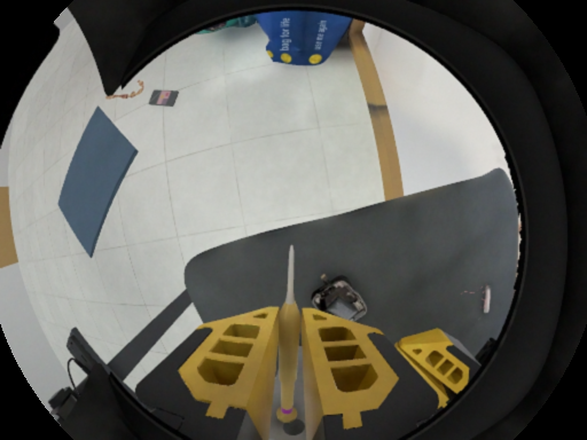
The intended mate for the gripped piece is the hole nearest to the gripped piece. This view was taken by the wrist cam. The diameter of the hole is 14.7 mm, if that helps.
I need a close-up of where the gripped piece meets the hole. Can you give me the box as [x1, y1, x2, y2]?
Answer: [220, 320, 340, 440]
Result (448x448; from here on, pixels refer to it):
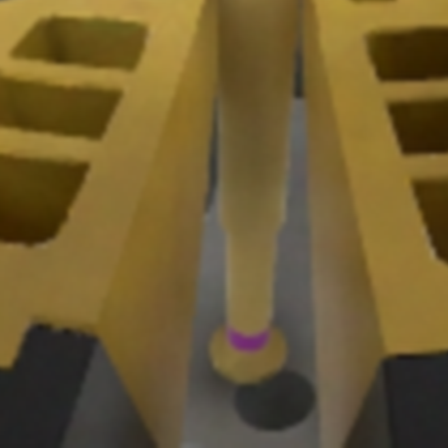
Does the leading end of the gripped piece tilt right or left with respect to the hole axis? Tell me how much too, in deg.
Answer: 8.5° left
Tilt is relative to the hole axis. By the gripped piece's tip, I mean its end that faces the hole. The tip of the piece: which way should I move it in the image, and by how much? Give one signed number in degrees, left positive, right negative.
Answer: -8.5°
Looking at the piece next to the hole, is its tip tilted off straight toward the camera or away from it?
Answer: Its tip is tilted off away from the camera.
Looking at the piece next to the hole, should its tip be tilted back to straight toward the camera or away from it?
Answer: Its tip should be tilted back toward the camera.
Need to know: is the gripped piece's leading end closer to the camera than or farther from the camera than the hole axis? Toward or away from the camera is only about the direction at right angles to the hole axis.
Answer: farther
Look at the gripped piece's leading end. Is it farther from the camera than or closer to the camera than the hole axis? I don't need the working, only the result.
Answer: farther
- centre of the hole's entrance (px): (274,399)
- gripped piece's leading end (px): (247,355)
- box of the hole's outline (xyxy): [233, 368, 315, 431]
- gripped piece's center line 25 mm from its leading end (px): (249,294)
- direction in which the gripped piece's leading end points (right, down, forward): [-0.03, 0.98, 0.19]
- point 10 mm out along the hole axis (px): (266,376)
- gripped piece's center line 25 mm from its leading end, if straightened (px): (224,287)
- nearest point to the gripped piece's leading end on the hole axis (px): (271,391)
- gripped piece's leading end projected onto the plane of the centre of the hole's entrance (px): (250,363)
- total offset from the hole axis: 10.0 mm
